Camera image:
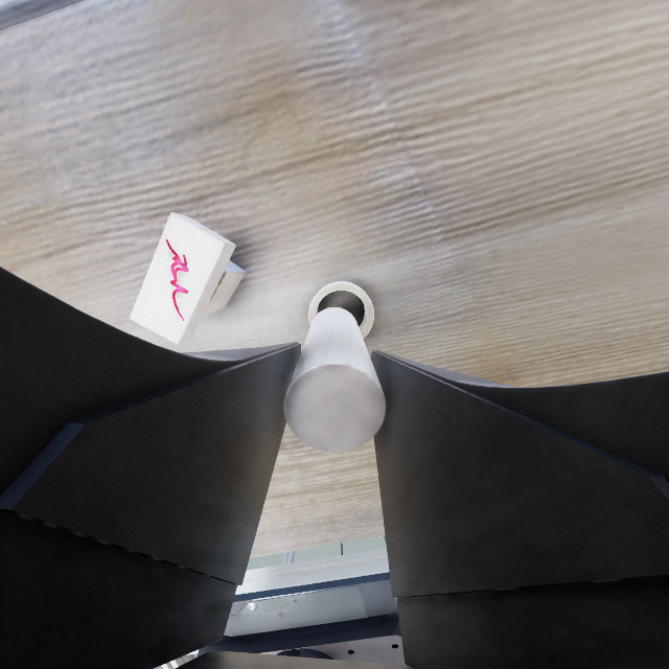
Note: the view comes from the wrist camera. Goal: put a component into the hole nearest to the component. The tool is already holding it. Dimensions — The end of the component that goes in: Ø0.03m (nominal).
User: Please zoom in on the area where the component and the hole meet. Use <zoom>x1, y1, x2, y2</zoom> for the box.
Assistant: <zoom>230, 250, 420, 440</zoom>
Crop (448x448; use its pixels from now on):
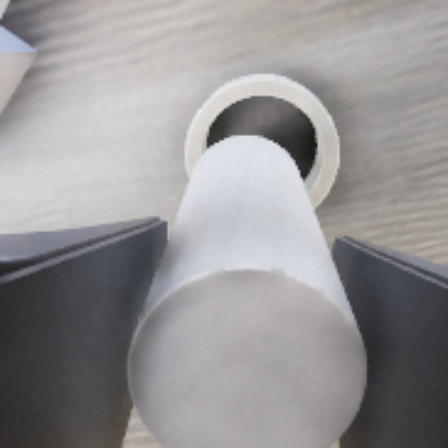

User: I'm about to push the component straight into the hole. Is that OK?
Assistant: No. Move the component 4.3 mm right and 8.5 mm up in the image. Then slide it straight in.

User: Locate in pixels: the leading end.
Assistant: (245, 190)

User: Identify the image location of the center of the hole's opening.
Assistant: (261, 156)

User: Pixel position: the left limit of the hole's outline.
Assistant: (199, 156)

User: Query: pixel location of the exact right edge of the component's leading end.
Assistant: (301, 190)

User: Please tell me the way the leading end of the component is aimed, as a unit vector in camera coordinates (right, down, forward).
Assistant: [0.00, -0.27, 0.96]

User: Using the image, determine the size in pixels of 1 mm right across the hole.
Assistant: 3.7

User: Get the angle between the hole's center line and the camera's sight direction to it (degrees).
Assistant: 11°

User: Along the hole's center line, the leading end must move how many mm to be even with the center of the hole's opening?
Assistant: Unclear from nearly end-on: about 0 to 11 mm. A side view would settle it.

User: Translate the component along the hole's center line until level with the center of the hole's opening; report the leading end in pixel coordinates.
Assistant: (246, 186)

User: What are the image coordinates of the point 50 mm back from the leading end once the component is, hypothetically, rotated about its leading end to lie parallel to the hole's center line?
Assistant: (240, 256)
